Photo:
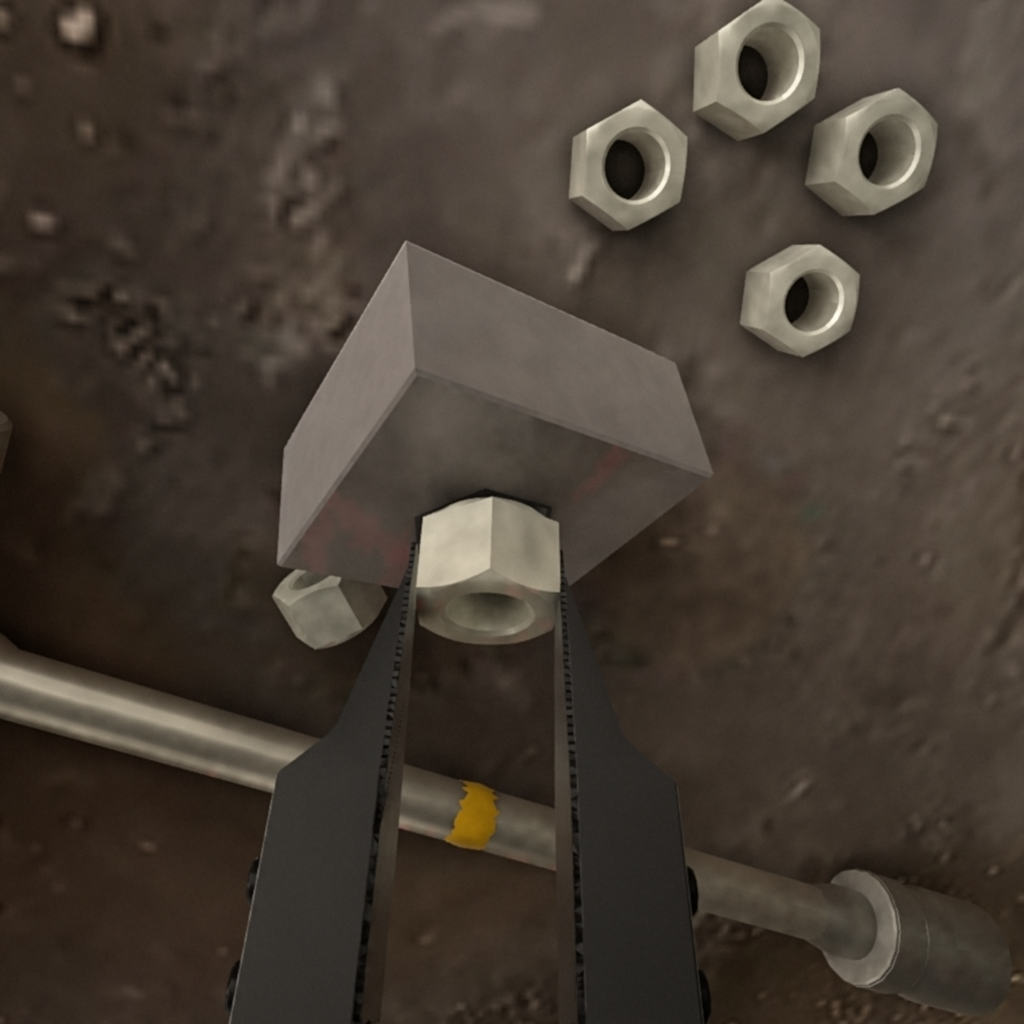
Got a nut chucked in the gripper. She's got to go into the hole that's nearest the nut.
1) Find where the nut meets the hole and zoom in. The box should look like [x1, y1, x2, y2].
[370, 350, 680, 660]
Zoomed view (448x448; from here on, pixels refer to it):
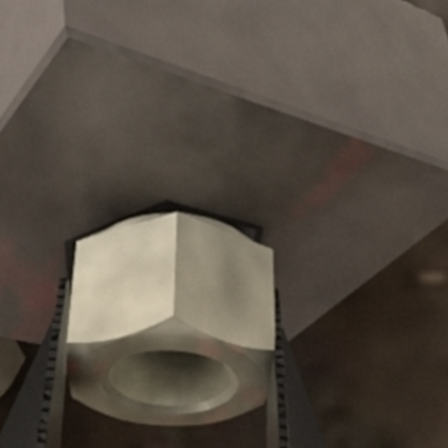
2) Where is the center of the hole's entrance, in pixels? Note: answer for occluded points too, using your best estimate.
(163, 265)
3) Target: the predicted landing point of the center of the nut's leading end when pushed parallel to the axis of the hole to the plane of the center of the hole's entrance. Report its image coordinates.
(168, 221)
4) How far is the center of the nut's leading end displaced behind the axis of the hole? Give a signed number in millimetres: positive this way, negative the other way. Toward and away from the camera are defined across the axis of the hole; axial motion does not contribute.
-8.6
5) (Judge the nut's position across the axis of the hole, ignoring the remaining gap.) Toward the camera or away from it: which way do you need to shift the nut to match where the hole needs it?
Away
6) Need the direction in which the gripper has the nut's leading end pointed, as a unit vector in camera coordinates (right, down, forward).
[0.01, -0.82, 0.58]
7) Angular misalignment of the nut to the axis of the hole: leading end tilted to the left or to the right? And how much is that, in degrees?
Right, 8 deg
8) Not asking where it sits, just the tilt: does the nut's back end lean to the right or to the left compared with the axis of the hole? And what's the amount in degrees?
Left, 8 deg
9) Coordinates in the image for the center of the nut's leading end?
(173, 264)
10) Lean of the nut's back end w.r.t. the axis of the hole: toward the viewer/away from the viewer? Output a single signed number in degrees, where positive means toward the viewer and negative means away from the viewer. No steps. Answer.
2
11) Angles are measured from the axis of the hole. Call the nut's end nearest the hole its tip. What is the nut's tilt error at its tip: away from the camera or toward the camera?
The tip is off by 2° away from the camera.
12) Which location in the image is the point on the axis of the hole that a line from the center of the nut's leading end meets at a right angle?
(168, 306)
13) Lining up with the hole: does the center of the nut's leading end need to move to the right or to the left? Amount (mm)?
Left, 1.1 mm
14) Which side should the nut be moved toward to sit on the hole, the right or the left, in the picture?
left
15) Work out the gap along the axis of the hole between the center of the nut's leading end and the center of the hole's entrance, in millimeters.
5.5 mm
